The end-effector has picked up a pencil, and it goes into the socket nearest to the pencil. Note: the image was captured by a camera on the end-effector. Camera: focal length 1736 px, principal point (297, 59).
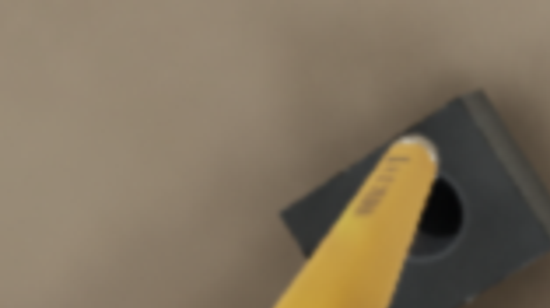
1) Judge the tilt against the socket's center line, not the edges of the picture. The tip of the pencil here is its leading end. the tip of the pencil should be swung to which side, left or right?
right

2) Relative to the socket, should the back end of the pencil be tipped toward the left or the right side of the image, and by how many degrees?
Toward the left side, 5 degrees

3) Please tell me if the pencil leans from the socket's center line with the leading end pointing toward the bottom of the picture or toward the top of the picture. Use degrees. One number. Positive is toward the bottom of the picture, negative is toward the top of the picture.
-1

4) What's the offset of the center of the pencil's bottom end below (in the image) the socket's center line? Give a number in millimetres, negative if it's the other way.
-8.7

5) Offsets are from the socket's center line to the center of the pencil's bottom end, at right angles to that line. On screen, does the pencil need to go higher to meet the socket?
No
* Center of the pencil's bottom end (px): (414, 158)
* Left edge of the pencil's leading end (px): (391, 158)
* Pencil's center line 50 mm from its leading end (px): (393, 196)
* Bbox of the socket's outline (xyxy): [376, 170, 463, 257]
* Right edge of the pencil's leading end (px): (437, 158)
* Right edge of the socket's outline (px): (463, 215)
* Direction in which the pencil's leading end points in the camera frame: [0.11, -0.03, 0.99]
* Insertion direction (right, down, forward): [0.20, -0.02, 0.98]
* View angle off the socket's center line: 10°
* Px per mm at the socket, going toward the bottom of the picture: 6.8

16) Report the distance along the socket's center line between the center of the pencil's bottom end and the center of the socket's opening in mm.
Unclear from nearly end-on: about 0 to 12 mm. A side view would settle it.
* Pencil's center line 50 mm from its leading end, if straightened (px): (356, 189)
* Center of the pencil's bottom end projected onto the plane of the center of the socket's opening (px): (419, 155)
